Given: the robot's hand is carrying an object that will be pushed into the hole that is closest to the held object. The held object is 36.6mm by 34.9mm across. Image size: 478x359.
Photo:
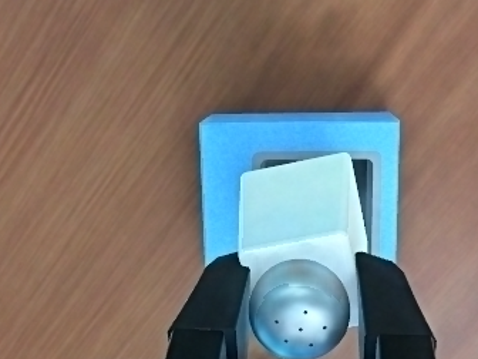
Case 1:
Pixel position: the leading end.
(305, 209)
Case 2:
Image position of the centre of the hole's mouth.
(316, 211)
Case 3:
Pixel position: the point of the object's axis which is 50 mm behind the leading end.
(303, 281)
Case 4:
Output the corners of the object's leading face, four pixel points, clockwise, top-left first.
(239, 172), (349, 149), (368, 245), (264, 264)
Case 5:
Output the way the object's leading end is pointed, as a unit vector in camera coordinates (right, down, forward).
[0.06, -0.41, 0.91]
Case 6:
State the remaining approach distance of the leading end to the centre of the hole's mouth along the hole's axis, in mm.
Hard to tell from nearly end-on: about 17 to 44 mm. A look from the side would help.
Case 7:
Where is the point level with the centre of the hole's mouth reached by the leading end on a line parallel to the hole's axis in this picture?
(305, 195)
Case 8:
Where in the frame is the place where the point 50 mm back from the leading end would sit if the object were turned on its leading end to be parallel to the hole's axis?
(303, 251)
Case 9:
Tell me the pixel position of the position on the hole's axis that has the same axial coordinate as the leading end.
(317, 228)
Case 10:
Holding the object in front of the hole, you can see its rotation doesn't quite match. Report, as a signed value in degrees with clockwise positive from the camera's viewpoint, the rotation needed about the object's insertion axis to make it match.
+12 degrees
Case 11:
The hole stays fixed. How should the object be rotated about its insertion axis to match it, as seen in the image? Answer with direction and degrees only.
clockwise 12 degrees
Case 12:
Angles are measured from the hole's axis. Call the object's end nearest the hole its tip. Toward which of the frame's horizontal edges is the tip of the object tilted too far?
Toward the top edge
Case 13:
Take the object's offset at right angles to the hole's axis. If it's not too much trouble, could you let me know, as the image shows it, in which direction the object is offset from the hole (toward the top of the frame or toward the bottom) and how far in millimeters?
Toward the top of the frame, 6.4 mm
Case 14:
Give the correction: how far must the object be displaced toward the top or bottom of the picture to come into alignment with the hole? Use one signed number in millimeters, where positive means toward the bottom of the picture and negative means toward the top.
+6.4 mm
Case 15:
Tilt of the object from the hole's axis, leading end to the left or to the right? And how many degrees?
0°
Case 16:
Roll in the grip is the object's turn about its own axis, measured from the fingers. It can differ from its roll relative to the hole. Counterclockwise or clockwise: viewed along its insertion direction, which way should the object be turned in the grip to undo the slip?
It should be turned clockwise in the grip.
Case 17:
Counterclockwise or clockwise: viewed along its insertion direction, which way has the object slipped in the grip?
It has slipped counterclockwise in the grip.
